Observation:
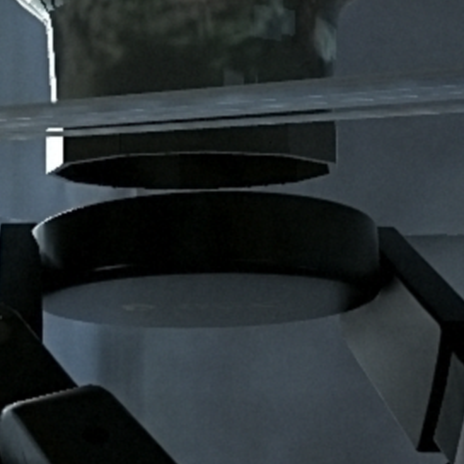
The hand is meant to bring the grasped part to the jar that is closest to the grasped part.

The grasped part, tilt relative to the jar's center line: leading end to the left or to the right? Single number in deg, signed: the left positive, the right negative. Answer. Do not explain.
2
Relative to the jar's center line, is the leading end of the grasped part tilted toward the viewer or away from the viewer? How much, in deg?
Away, 10°
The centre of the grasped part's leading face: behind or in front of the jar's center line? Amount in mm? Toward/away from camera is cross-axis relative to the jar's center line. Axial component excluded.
Hard to tell from this view: probably between 12 mm in front and 1 mm in front. A closer look or another angle would help.
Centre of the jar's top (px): (190, 175)
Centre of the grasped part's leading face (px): (196, 237)
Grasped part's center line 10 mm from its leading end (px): (199, 294)
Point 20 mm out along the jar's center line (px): (189, 284)
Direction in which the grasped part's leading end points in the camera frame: [0.01, -0.96, 0.28]
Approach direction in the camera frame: [0.02, -0.99, 0.10]
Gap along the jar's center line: 12 mm
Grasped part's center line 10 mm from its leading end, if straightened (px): (196, 294)
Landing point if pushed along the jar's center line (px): (196, 170)
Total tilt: 10°
